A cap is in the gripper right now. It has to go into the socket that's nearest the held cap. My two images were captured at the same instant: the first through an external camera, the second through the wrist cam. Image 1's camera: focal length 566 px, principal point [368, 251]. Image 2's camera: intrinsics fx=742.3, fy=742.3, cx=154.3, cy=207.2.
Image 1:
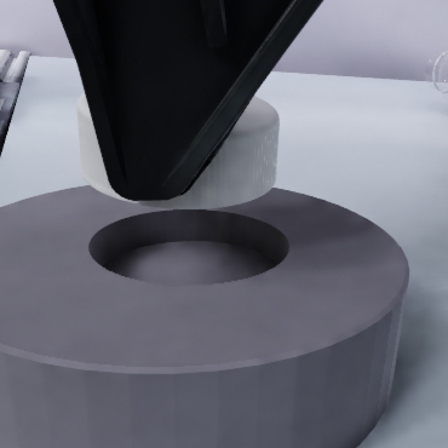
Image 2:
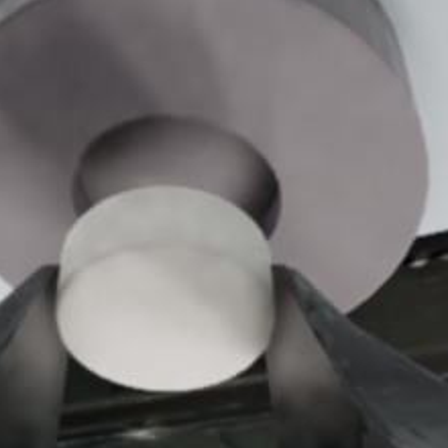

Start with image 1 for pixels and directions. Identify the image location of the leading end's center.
[183, 170]

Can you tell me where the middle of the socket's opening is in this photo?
[193, 241]

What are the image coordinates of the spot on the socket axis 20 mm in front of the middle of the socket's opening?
[193, 162]

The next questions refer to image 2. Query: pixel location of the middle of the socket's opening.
[174, 202]

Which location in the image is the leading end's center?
[166, 267]

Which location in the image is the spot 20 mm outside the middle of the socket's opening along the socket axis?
[164, 267]

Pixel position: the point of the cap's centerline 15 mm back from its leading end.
[164, 322]

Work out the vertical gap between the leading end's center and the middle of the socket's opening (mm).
17.9 mm

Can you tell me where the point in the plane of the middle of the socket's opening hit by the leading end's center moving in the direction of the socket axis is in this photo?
[174, 210]

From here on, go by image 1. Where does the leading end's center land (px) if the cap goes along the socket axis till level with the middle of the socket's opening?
[184, 241]

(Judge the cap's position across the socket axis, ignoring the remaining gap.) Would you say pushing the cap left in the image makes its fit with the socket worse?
Yes

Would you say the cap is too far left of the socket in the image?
Yes

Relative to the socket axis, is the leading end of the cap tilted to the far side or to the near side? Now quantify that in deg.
far side, 6°

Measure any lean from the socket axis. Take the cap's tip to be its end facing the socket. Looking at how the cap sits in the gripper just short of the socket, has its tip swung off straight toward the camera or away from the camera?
Its tip has swung 6° away from the camera.
